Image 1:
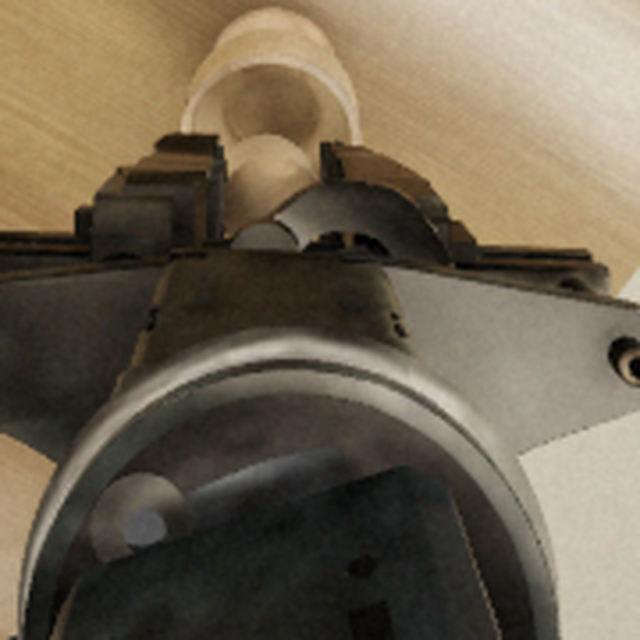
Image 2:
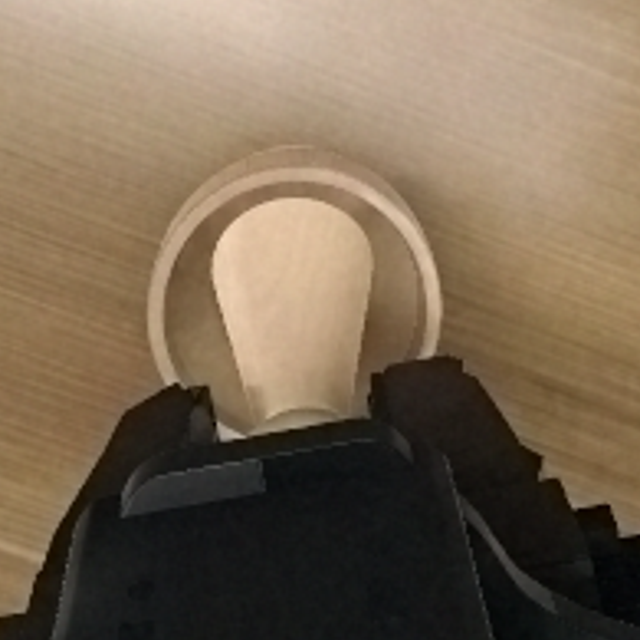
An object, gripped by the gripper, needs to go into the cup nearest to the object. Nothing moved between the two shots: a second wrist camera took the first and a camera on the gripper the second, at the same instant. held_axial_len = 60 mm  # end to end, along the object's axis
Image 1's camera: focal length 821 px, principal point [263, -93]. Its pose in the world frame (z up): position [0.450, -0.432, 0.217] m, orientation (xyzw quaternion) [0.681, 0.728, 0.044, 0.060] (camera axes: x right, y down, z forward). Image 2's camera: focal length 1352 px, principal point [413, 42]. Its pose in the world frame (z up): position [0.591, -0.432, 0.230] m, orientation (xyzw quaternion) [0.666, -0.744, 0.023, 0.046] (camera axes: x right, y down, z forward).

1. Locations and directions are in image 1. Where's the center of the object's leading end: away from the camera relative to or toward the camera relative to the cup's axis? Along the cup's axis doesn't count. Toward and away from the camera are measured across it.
away

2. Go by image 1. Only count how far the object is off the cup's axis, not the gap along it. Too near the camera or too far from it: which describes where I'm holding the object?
Too far from it.

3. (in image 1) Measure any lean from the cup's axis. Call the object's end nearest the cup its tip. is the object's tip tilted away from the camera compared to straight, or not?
yes

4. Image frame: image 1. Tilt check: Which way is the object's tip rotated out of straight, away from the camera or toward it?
The tip is rotated 23° away from the camera.

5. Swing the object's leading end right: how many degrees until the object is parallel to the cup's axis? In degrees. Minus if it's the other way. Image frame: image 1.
2
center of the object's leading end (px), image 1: [266, 185]
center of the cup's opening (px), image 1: [270, 140]
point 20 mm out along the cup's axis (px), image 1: [268, 176]
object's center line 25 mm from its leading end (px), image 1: [268, 194]
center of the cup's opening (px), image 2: [296, 312]
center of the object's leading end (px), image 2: [292, 266]
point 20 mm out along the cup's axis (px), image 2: [297, 343]
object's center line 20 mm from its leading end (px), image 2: [297, 345]
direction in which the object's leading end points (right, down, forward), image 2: [-0.11, -0.41, 0.90]
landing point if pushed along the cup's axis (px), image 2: [292, 257]
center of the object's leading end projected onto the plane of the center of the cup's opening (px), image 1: [266, 172]
